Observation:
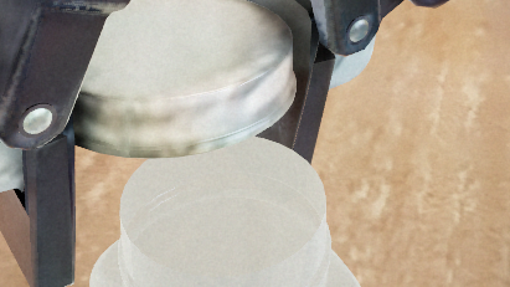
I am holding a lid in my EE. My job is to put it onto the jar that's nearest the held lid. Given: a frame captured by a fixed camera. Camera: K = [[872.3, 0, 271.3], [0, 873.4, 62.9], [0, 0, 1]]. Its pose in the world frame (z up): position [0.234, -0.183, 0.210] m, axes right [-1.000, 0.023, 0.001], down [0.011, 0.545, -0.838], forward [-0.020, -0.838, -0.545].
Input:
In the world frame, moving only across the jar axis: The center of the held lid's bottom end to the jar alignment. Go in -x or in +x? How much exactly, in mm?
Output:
-x, 9 mm
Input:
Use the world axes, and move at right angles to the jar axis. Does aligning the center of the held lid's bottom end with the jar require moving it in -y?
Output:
No
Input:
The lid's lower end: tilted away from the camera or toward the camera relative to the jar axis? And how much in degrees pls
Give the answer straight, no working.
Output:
Toward, 7 degrees
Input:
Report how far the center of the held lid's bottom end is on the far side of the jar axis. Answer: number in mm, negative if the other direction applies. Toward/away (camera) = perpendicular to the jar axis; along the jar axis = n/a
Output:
13
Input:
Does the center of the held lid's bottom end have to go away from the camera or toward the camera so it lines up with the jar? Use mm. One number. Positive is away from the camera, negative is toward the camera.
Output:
-13
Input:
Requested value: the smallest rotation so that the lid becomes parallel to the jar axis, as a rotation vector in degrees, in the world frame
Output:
[-7, -1, 0]
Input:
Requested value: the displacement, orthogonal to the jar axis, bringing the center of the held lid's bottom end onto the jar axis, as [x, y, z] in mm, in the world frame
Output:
[-9.4, 12.1, 0.0]
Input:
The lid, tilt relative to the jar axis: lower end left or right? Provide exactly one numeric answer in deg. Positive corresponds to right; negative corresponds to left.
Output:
0
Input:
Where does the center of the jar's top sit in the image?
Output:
x=223, y=197
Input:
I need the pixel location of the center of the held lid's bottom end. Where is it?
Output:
x=170, y=92
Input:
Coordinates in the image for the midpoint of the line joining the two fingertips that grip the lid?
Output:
x=155, y=218
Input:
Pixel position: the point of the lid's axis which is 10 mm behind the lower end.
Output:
x=166, y=41
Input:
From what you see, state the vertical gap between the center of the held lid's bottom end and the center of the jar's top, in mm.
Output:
14 mm
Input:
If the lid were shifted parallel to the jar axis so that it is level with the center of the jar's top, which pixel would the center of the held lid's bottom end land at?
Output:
x=175, y=154
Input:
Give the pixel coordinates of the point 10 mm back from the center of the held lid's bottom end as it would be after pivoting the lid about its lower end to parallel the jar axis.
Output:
x=166, y=44
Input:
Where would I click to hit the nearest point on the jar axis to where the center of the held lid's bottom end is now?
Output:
x=221, y=132
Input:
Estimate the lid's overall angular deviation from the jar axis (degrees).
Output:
7 degrees
